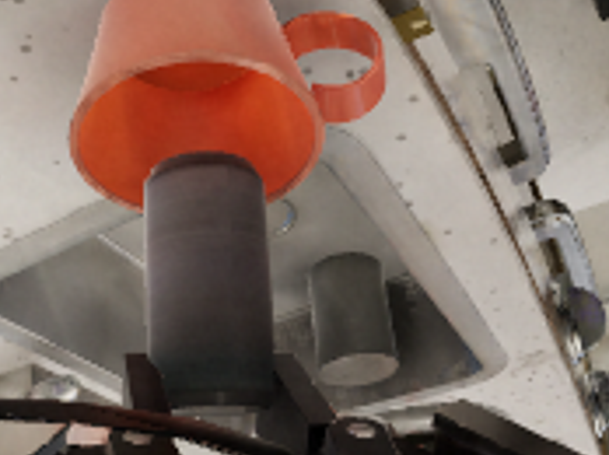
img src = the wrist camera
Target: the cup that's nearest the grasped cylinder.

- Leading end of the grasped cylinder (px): [202, 172]
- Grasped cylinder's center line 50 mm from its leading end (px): [212, 392]
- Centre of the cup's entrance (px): [197, 148]
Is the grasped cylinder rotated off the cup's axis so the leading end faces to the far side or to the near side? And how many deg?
Near side, 15°
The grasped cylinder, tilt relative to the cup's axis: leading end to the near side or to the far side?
Near side
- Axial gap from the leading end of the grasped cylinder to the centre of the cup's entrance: 3.7 mm
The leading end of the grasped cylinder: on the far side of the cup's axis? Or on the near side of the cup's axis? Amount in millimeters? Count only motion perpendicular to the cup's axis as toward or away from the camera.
Far side, 4.2 mm
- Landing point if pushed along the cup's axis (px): [201, 159]
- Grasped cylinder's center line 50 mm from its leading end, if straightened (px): [214, 375]
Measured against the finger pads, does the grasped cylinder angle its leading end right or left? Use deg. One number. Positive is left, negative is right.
0
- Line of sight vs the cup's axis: 50°
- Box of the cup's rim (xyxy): [78, 63, 315, 215]
